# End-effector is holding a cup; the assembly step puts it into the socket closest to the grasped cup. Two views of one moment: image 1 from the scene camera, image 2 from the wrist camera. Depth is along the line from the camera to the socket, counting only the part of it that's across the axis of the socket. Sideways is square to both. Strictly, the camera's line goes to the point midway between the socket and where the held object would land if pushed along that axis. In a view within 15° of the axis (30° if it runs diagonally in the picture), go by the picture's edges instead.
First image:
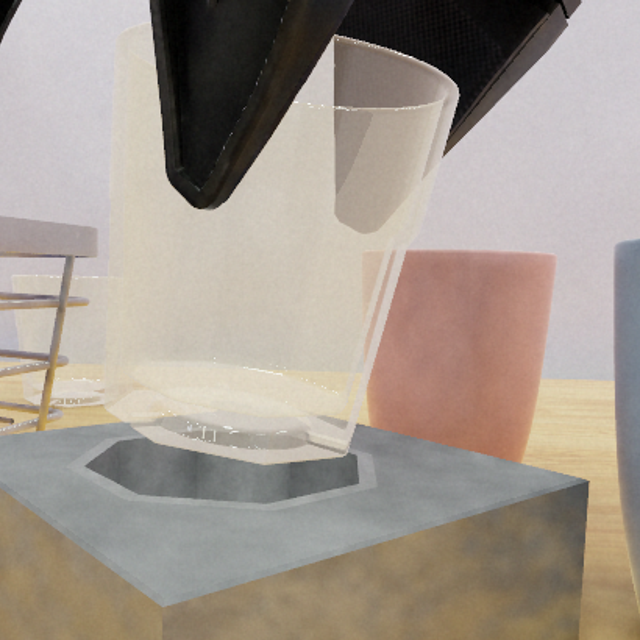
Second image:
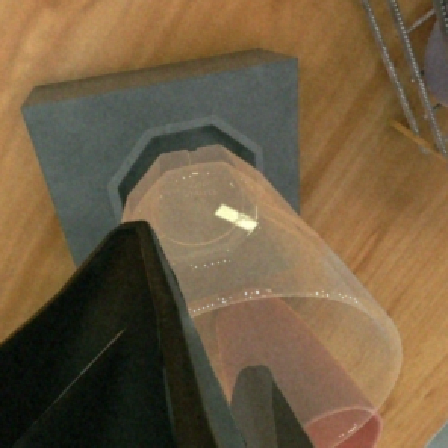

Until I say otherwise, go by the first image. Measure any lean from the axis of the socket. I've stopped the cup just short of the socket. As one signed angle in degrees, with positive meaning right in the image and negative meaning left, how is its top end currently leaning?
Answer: 7.4°
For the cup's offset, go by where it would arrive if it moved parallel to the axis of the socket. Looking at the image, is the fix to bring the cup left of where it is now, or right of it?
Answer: The fix is to bring it left.
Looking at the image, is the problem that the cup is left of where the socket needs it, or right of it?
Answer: It's right of it.
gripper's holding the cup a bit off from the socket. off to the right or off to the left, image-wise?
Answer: to the right
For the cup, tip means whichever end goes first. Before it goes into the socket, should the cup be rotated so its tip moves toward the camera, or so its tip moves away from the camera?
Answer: It should be rotated so its tip moves toward the camera.
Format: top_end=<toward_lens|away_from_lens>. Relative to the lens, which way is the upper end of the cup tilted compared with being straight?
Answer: top_end=toward_lens
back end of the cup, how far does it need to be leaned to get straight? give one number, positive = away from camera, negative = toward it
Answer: +4.3°
